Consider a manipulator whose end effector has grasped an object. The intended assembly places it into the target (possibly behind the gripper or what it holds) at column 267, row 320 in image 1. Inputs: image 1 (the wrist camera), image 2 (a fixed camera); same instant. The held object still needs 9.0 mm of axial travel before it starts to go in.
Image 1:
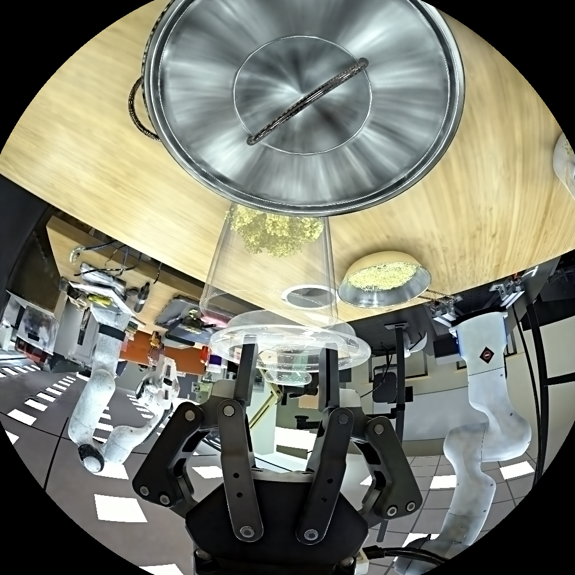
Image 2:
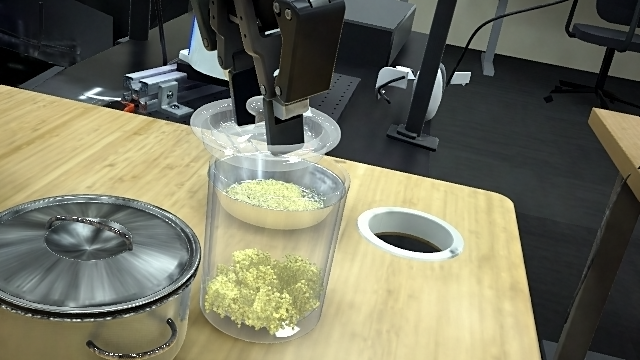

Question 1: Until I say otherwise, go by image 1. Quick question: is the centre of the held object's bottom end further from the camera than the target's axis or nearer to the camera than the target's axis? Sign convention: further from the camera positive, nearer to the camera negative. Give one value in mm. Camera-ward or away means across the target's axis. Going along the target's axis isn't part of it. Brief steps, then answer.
Image 1: leading end at (290, 334), target at (267, 320)
Image 2: leading end at (264, 146), target at (280, 168)
Let g be the gap along the axis, d the offset away from image 1's camera, and s the offset to the right in image 1
s ≈ 14.6 mm
In image 1 it looks 6.9 mm out along the axis: 0.95 g + 0.31 d - 0.02 s = 6.9
In image 2 it looks -11.8 mm across the axis (right is positive): 0.83 d - 0.55 s = -11.8
Solving: g = 9.1 mm, d = -4.5 mm
Final answer: -4.5
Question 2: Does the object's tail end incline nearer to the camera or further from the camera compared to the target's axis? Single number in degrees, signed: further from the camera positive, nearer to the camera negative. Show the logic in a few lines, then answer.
If it were straight, the object would be seen about 75° from end-on
It's seen about 72° from end-on
Its tail end leans 75 - 72 = 3° nearer to the camera, so its leading end points further from the camera
Final answer: -3
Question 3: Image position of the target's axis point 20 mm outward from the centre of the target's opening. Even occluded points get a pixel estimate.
(264, 352)
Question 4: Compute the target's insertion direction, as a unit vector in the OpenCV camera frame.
[0.06, -0.89, 0.46]
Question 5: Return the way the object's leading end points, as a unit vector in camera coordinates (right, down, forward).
[0.07, -0.86, 0.51]
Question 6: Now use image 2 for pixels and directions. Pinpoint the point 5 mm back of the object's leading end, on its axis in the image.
(265, 138)
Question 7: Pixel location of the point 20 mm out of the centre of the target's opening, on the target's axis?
(285, 137)
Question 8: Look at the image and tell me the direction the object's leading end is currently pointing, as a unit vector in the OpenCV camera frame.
[-0.11, 0.89, 0.43]
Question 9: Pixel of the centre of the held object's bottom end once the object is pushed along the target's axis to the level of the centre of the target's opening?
(262, 159)
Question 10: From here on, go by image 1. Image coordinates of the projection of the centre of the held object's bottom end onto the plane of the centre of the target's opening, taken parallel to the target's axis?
(291, 320)
